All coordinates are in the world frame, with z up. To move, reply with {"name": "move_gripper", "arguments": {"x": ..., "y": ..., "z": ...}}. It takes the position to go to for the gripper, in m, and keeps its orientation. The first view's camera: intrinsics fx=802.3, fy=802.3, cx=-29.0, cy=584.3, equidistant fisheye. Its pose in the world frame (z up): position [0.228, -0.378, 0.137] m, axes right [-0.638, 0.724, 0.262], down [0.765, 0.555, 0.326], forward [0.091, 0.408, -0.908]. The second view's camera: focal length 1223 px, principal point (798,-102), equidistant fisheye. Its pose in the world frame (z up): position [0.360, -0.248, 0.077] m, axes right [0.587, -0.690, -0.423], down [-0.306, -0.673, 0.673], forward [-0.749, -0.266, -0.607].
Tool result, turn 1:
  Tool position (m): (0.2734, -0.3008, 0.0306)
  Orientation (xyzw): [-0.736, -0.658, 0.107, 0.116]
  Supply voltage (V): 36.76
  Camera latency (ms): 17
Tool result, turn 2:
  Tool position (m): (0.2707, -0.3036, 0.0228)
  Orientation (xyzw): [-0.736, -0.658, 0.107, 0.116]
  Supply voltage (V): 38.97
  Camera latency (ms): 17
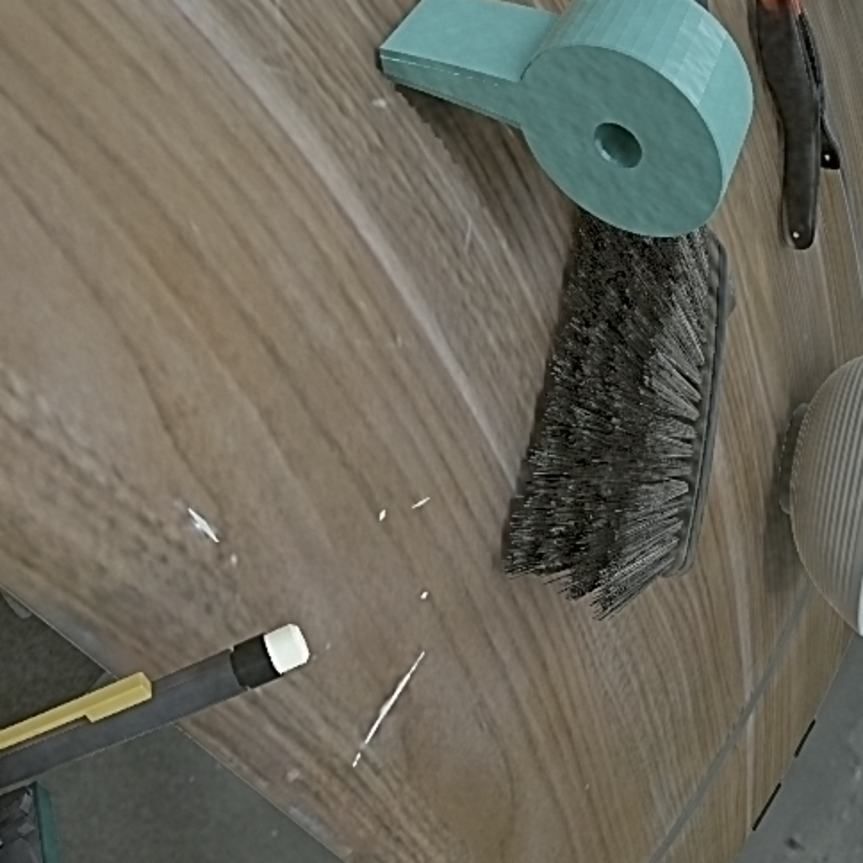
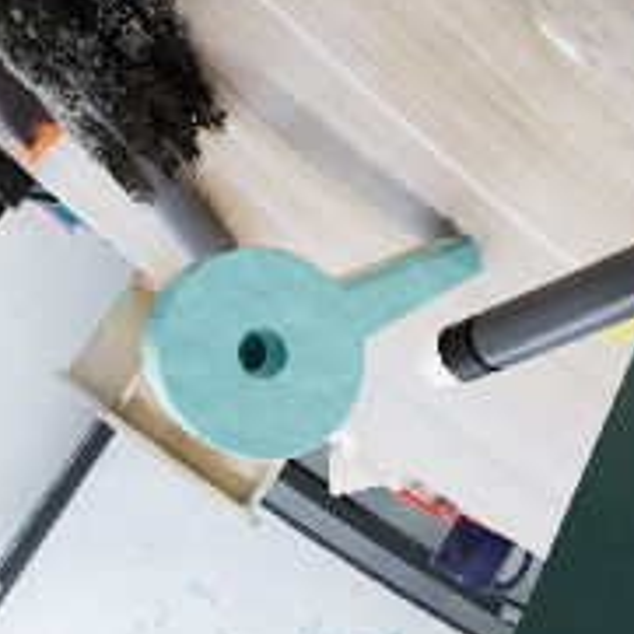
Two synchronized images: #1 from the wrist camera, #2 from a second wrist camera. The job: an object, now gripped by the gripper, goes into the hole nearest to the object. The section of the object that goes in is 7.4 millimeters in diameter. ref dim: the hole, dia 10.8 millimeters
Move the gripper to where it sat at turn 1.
{"name": "move_gripper", "arguments": {"x": 0.2734, "y": -0.3008, "z": 0.0306}}
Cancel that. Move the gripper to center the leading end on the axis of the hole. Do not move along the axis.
{"name": "move_gripper", "arguments": {"x": 0.2707, "y": -0.3065, "z": 0.0230}}
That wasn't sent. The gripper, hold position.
{"name": "move_gripper", "arguments": {"x": 0.2707, "y": -0.3036, "z": 0.0228}}
